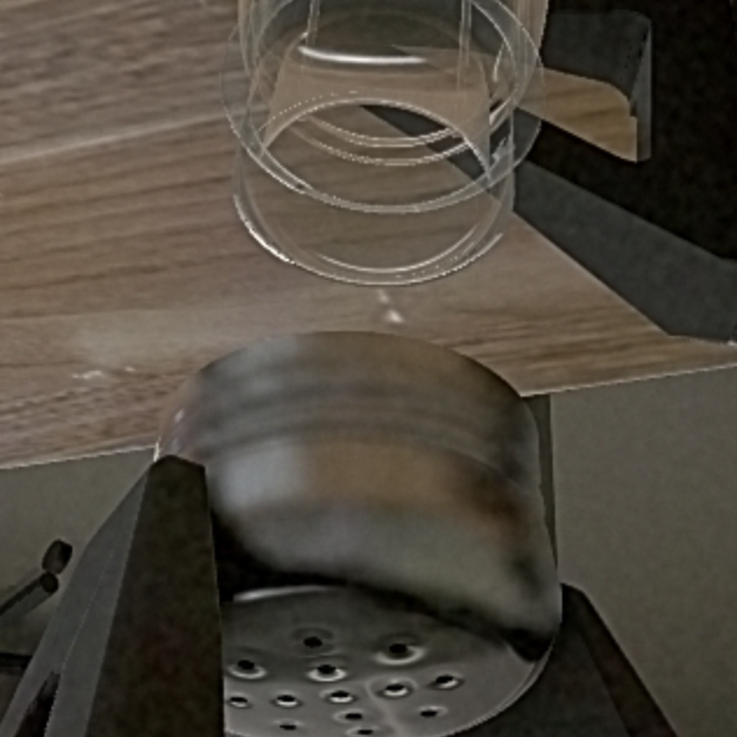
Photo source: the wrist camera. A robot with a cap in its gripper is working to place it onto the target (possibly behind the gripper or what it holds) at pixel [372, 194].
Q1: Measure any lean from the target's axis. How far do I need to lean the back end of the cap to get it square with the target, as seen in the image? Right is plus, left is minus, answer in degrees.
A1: -3°
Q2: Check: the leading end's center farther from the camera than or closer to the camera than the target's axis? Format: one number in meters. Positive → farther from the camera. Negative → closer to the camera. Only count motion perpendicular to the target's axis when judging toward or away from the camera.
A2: 0.0018
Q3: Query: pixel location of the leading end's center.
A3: [349, 449]
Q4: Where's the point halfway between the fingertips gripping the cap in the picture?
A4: [346, 557]
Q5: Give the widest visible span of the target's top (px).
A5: 283 px
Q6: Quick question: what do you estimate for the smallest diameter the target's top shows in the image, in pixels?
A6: 201 px
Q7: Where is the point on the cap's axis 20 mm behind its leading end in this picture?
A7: [341, 676]
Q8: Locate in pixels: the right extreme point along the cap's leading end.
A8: [535, 457]
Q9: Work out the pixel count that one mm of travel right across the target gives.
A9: 9.5
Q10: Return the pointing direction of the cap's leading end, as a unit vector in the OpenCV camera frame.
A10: [-0.01, -0.67, 0.74]
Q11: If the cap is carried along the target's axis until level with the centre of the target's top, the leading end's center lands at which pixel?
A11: [373, 206]
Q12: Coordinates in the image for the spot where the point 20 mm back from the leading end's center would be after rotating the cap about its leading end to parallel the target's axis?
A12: [326, 676]
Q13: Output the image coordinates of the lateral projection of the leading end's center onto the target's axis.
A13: [347, 437]
